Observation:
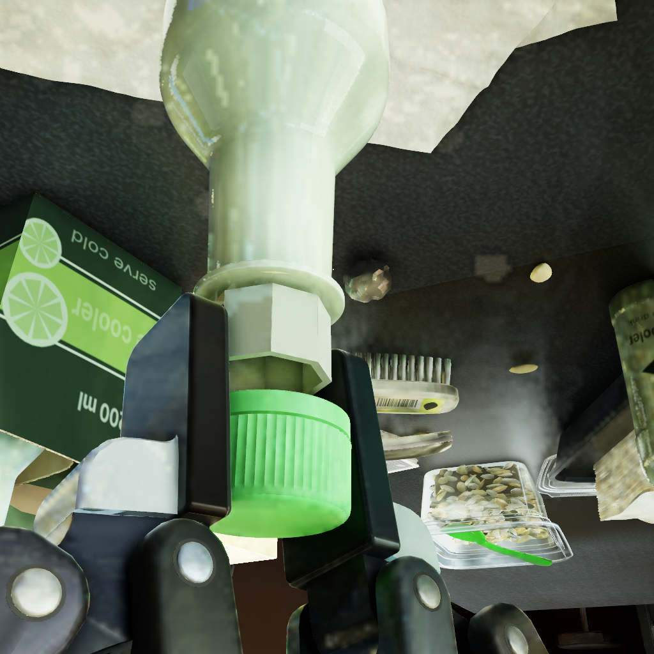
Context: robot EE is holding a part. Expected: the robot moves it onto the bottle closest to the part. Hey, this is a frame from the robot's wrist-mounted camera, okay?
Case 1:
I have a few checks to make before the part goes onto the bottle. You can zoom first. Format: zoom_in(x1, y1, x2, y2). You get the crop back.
zoom_in(150, 310, 400, 560)
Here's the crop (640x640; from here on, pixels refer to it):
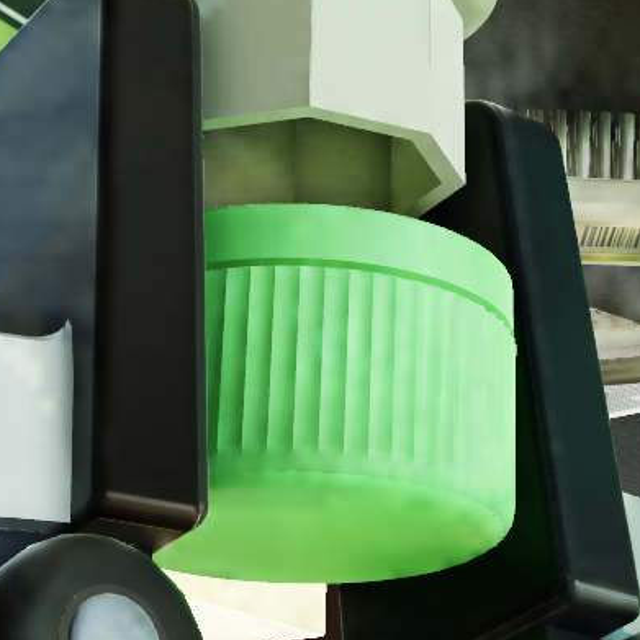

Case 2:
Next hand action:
It's lined up and straight, so push it straight on.
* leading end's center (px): (303, 286)
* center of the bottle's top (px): (301, 179)
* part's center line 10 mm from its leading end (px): (297, 442)
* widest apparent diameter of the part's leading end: 420 px
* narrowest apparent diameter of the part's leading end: 153 px
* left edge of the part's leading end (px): (92, 279)
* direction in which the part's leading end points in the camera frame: [0.00, -0.88, 0.48]
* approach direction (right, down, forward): [0.00, -0.88, 0.47]
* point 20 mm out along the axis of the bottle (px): (288, 488)
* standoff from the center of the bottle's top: 7.1 mm
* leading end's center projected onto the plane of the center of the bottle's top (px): (307, 182)
